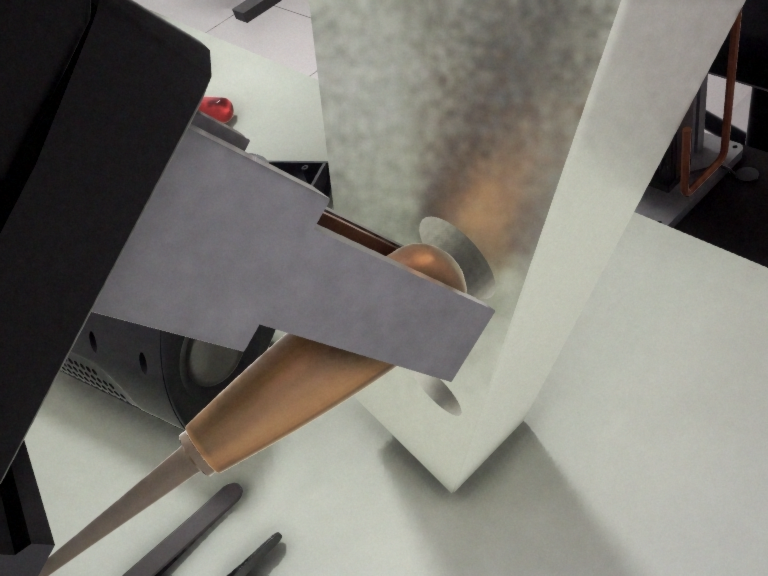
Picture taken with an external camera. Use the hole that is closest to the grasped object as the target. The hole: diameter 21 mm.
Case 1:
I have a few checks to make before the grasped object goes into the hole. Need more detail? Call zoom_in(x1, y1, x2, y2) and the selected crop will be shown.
zoom_in(150, 130, 530, 510)
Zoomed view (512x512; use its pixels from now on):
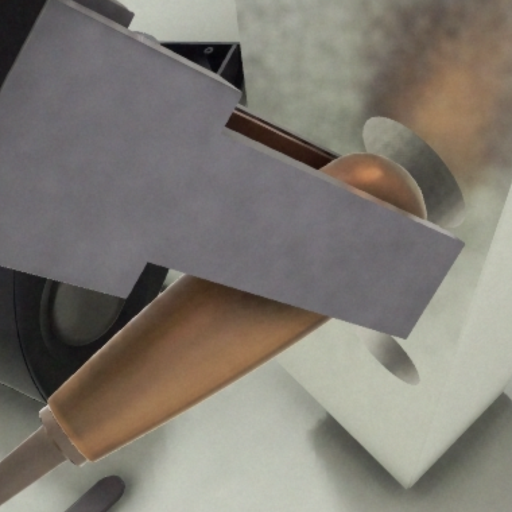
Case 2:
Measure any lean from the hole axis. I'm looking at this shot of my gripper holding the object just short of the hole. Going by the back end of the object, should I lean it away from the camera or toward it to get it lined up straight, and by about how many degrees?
Toward the camera, 6°
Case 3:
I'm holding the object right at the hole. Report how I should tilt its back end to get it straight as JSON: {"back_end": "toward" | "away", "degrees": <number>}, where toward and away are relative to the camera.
{"back_end": "toward", "degrees": 6}
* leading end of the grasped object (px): (410,180)
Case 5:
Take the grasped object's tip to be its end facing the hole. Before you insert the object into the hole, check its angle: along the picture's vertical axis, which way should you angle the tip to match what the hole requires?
Up
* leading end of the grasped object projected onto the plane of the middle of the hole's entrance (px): (415,175)
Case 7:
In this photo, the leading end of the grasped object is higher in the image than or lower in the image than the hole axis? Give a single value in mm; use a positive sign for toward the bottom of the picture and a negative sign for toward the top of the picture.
0.6
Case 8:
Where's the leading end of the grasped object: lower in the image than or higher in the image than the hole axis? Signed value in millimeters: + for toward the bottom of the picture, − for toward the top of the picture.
0.6
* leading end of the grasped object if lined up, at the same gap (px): (407,178)
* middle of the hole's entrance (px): (412,173)
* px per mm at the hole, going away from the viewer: 2.7
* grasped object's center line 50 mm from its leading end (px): (135,386)
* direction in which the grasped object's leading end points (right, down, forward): [0.79, -0.58, 0.22]
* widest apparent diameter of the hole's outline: 139 px
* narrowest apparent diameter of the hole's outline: 58 px
